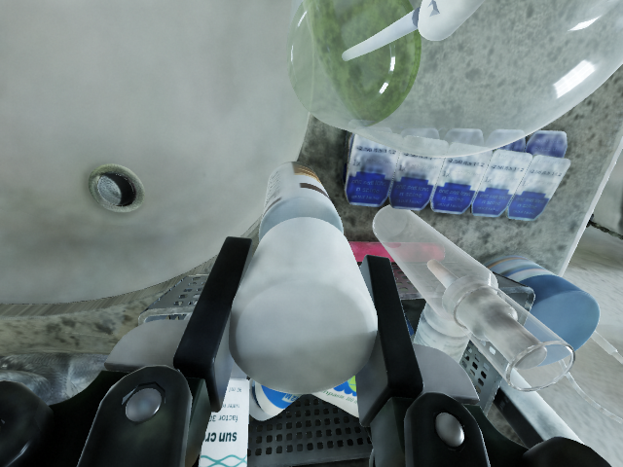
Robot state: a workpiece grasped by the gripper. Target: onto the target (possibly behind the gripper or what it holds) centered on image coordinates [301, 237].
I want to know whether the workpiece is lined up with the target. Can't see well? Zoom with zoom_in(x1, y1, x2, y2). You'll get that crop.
zoom_in(170, 100, 430, 360)
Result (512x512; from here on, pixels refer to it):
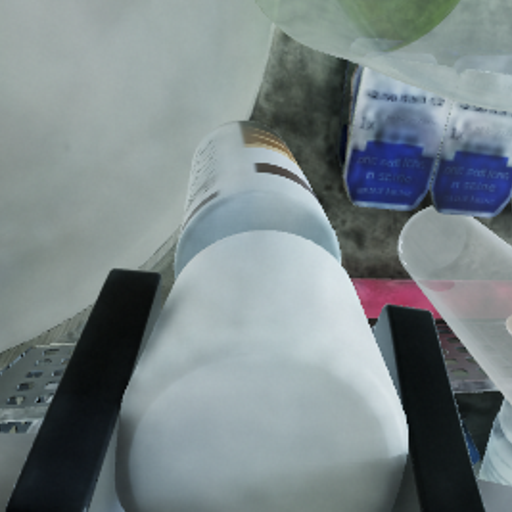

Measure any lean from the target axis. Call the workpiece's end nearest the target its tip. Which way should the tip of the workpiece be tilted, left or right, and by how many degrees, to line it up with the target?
Left, 4 degrees

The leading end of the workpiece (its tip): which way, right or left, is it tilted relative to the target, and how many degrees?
Right, 4°

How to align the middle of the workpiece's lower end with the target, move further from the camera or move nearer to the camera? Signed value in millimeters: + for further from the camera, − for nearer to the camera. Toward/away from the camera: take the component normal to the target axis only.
-2.1

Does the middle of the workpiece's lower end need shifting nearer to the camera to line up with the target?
yes

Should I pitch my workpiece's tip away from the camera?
No.

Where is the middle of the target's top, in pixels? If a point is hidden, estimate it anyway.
[258, 270]

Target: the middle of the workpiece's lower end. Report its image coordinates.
[262, 321]

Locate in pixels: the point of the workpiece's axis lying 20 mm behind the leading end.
[261, 378]

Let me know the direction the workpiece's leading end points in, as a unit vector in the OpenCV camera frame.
[-0.02, -0.31, 0.95]

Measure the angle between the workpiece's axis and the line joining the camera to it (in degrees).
24

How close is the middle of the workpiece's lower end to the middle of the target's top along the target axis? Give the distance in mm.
17.1 mm

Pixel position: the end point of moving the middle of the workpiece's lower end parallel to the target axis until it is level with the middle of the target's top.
[256, 280]

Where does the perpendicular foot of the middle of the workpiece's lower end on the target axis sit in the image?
[264, 311]
